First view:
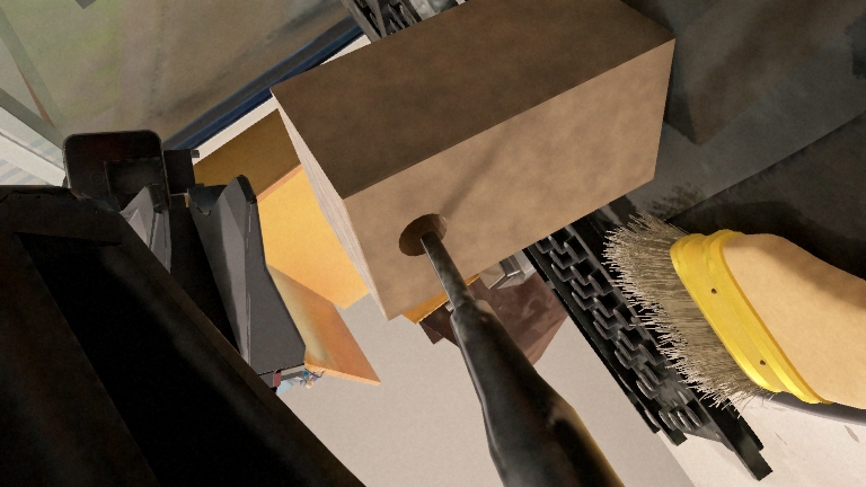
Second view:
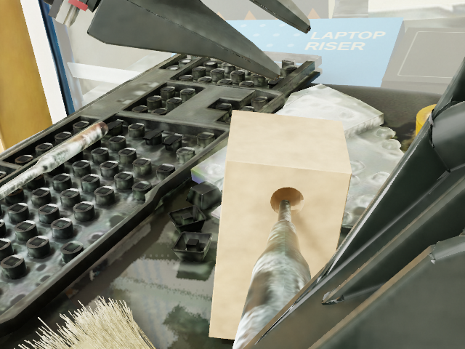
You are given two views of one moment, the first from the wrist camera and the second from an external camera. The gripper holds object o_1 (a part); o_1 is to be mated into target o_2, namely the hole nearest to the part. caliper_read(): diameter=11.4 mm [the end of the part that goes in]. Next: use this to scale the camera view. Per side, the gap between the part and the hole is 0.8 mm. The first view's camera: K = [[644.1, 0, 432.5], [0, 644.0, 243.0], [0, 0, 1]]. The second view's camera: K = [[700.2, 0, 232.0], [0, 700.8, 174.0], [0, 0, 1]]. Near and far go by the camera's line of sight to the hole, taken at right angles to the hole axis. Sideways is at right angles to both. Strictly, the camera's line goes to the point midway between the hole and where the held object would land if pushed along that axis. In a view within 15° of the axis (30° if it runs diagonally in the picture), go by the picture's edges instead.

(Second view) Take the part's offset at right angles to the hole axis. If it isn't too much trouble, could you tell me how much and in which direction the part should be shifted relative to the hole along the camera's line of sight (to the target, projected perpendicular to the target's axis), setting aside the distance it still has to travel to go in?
0.8 mm toward the camera
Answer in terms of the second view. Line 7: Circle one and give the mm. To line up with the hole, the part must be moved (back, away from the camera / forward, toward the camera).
Forward, toward the camera, 0.8 mm
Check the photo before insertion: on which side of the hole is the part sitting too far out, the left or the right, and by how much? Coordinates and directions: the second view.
The left, 0.8 mm
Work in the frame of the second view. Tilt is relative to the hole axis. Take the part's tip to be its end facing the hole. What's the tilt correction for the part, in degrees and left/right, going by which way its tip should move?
2° left
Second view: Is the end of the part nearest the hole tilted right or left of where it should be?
right
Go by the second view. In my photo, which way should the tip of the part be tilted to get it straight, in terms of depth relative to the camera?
Toward the camera
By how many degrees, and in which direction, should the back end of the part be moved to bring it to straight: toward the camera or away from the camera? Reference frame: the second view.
7°, away from the camera
